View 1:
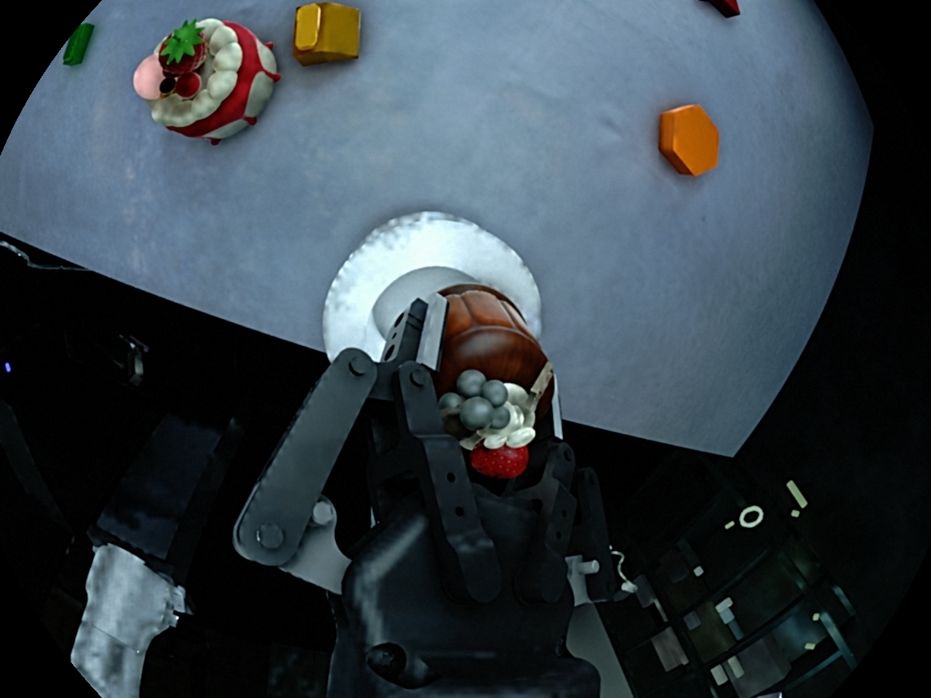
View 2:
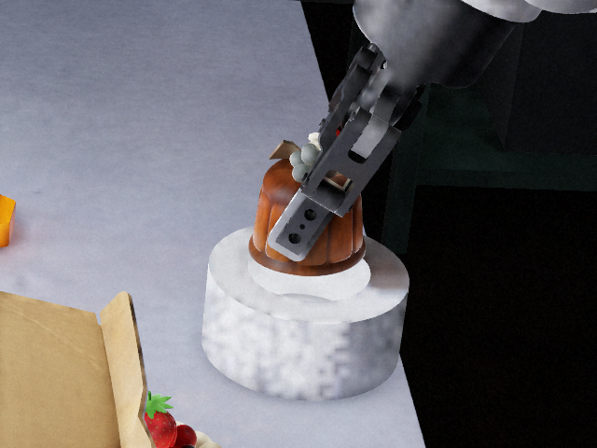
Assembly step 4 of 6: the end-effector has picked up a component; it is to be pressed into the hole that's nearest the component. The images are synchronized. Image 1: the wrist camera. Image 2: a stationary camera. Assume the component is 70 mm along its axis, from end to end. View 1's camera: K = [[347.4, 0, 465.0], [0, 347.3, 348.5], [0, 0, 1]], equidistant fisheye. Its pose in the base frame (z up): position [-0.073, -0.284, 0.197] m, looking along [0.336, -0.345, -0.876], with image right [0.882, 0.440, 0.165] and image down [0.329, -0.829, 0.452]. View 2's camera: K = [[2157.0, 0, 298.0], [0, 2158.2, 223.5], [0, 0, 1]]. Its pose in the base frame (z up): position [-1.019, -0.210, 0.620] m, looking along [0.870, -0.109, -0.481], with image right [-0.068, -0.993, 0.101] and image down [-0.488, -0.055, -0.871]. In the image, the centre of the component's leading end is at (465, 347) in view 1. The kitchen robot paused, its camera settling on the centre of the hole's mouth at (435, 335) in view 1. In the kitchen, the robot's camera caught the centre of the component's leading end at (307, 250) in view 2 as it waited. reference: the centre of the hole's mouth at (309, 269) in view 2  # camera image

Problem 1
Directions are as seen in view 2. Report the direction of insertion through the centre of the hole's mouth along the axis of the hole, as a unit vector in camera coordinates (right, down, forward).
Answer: [-0.10, 0.87, 0.48]

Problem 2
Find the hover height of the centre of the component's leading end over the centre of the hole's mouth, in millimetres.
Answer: 2.9

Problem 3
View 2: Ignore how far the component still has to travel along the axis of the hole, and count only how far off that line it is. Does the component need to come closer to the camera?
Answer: Yes.

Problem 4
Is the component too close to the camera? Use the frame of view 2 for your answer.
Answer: No.

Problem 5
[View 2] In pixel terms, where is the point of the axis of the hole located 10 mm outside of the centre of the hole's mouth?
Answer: (311, 253)

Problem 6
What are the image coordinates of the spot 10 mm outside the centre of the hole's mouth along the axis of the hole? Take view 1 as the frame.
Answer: (437, 344)

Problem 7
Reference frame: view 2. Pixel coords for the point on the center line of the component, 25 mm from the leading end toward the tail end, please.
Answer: (308, 208)

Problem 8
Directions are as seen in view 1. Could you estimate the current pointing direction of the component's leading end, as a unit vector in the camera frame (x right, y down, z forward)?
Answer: [-0.22, -0.41, 0.89]

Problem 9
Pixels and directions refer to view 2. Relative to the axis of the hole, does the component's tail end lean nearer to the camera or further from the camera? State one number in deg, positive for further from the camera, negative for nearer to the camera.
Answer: 1

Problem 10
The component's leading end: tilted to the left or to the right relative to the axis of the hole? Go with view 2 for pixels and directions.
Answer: right

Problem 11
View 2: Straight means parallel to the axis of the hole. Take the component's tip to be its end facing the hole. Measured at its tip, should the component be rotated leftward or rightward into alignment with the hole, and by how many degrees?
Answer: Leftward, 4°

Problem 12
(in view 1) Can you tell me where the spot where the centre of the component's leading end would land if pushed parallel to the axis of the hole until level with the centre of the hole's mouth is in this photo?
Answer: (464, 345)

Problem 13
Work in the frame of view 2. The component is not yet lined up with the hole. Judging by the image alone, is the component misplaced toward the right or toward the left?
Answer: Toward the left

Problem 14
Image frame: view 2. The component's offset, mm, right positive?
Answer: -2.4 mm

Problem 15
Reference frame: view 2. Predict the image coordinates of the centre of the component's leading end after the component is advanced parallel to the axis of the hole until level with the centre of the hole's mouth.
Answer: (306, 254)

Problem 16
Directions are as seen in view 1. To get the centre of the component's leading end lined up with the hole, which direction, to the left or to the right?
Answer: left

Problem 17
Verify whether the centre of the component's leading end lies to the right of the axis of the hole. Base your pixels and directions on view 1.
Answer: yes
